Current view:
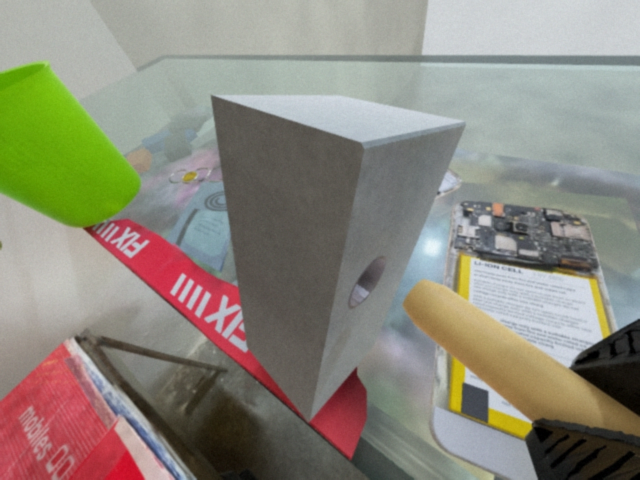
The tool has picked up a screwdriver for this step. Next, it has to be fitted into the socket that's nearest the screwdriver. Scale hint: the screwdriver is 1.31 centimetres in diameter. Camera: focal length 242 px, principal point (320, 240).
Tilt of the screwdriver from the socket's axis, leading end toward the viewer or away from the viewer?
away
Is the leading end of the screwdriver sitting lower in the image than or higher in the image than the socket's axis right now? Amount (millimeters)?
higher, 5 mm
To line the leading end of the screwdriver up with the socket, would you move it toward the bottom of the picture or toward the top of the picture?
down
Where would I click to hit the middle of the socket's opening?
(368, 282)
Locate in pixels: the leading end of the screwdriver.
(414, 293)
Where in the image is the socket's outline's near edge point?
(359, 278)
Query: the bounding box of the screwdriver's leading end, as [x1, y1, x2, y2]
[401, 277, 426, 308]
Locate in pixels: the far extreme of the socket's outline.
(374, 286)
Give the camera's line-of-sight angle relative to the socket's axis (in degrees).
73.6°
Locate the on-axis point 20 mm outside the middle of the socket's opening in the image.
(431, 325)
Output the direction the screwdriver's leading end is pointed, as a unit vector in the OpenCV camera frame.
[-0.62, -0.50, 0.60]
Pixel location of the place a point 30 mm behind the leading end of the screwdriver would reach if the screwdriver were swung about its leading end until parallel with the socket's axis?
(542, 374)
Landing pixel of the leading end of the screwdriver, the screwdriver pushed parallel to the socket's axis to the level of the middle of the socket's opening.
(377, 270)
